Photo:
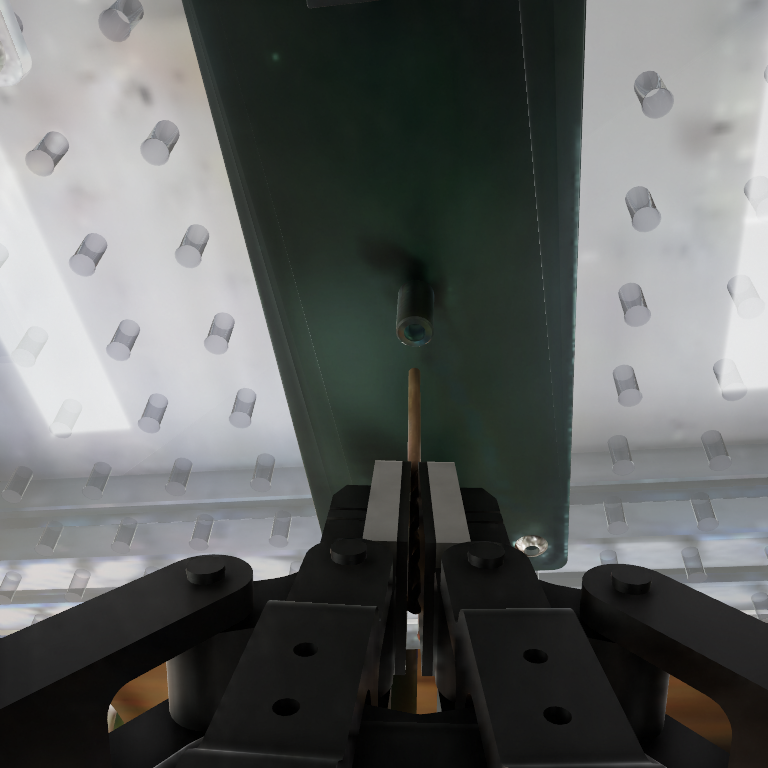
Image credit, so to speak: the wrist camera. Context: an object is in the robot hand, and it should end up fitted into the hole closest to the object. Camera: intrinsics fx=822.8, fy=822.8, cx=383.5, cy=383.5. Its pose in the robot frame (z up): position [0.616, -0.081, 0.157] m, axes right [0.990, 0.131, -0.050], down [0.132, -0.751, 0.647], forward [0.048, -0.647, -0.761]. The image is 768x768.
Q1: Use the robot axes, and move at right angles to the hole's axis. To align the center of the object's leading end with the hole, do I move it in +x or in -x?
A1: -x
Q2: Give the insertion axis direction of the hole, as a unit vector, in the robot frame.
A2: [0.00, 0.00, -1.00]
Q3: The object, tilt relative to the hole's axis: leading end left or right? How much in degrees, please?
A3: Left, 1 deg
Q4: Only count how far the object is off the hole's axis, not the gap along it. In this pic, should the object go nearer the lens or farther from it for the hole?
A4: Nearer
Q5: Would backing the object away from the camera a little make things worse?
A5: Yes
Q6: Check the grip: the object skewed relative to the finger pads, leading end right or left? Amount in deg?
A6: 0 deg
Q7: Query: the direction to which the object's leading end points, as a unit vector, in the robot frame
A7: [-0.02, 0.00, -1.00]
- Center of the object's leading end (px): (414, 371)
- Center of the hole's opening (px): (414, 332)
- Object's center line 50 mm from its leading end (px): (413, 562)
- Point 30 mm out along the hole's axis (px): (411, 431)
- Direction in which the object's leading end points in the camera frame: [0.03, -0.65, 0.76]
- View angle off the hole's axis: 37 deg
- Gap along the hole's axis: 2.9 mm
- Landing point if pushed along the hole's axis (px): (414, 363)
